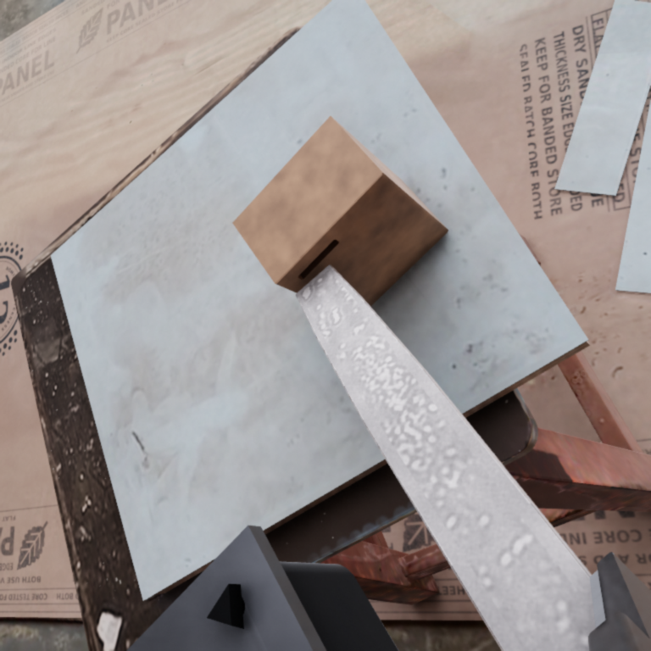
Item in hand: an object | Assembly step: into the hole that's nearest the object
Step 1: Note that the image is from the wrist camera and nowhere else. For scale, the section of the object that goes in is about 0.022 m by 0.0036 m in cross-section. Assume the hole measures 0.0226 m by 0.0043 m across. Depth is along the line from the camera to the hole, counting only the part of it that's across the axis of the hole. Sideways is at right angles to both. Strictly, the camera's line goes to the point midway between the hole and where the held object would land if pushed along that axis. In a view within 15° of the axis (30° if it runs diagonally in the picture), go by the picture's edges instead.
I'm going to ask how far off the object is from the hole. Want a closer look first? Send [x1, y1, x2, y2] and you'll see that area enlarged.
[190, 160, 460, 430]
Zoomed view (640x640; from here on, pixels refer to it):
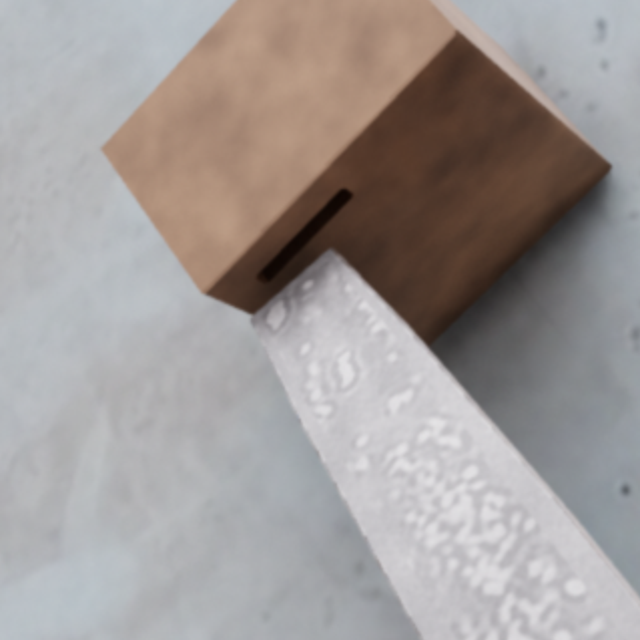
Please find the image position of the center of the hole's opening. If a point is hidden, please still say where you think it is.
(304, 236)
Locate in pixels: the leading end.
(294, 288)
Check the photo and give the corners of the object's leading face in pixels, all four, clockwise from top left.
(247, 320), (332, 245), (341, 256), (257, 329)
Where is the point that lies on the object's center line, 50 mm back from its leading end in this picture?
(408, 448)
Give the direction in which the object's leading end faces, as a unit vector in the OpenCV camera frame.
[-0.36, -0.54, 0.76]
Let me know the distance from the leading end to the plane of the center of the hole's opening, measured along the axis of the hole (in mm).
5 mm
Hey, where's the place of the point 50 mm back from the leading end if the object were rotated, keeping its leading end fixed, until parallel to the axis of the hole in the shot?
(451, 500)
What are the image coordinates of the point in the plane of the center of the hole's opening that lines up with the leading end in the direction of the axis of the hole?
(281, 269)
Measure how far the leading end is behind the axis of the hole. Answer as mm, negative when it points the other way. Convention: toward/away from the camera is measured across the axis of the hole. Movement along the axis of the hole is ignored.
4
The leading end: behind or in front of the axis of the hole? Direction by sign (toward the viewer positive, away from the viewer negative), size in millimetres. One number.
-4
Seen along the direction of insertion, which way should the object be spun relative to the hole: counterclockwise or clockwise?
It should be spun counterclockwise.
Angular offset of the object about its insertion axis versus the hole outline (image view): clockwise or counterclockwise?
clockwise
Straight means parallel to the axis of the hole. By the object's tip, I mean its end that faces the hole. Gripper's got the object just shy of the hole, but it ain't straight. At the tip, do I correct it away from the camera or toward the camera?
Toward
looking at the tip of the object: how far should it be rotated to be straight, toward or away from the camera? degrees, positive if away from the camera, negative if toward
-21°
